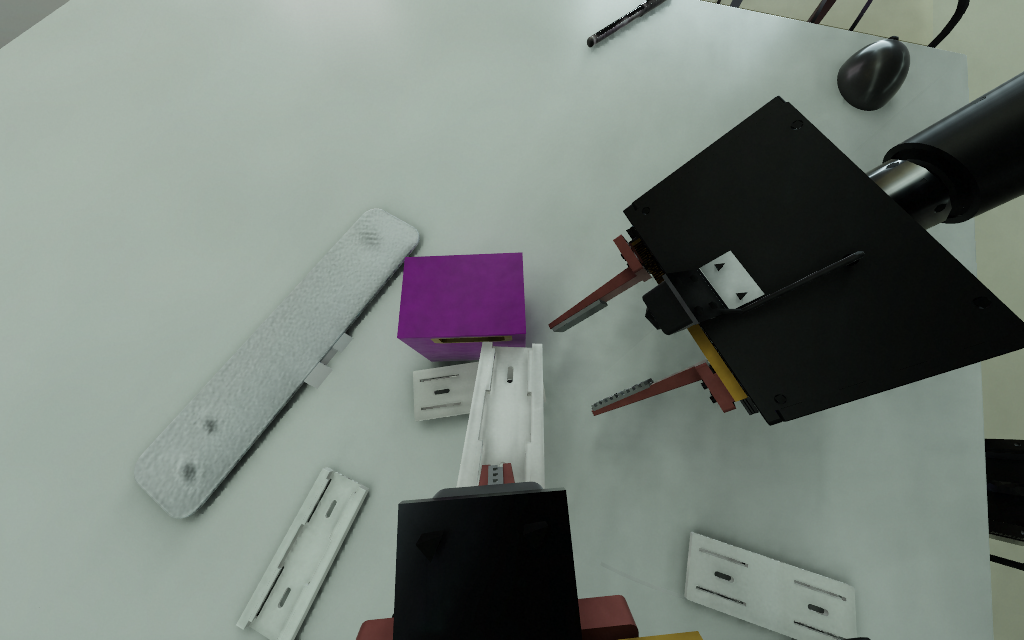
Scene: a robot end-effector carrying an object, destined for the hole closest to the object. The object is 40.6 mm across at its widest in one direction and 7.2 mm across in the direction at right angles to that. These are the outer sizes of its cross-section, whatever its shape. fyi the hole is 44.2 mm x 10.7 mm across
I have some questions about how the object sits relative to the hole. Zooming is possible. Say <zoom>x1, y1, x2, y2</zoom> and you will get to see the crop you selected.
<zoom>390, 230, 640, 480</zoom>
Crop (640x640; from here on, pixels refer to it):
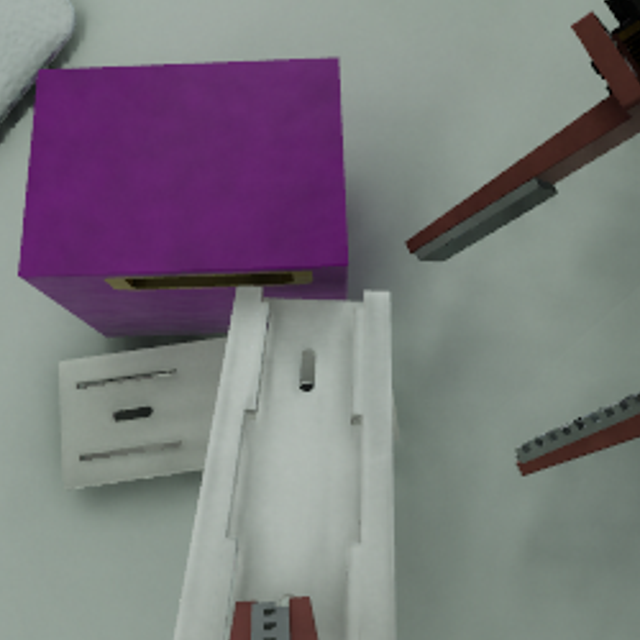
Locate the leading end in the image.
(313, 296)
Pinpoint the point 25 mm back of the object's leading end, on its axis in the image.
(307, 372)
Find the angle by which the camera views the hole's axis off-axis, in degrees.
74.6
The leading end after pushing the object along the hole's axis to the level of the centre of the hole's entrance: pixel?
(312, 279)
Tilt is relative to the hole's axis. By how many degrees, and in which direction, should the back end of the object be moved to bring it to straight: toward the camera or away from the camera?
28.0°, away from the camera
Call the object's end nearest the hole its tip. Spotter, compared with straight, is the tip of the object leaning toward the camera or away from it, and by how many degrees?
Away from the camera, 28.0°
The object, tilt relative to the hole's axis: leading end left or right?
Right
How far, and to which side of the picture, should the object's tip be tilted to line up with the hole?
6.5° to the left
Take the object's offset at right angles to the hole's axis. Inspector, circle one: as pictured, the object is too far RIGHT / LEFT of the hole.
Right
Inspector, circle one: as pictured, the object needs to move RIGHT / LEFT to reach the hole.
Left
